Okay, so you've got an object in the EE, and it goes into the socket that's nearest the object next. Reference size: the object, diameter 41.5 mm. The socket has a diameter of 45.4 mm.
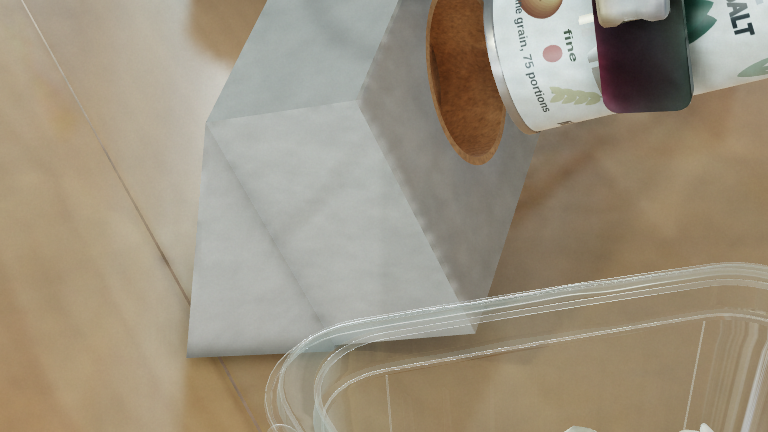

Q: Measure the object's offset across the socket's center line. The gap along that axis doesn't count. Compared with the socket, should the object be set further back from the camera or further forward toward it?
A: Further forward
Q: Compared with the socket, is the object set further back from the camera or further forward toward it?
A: Further back
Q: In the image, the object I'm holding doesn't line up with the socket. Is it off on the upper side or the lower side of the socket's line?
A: upper
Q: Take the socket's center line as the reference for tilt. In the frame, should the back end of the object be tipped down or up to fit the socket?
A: down
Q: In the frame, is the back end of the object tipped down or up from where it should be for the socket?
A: up
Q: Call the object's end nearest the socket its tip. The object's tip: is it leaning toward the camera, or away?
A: toward
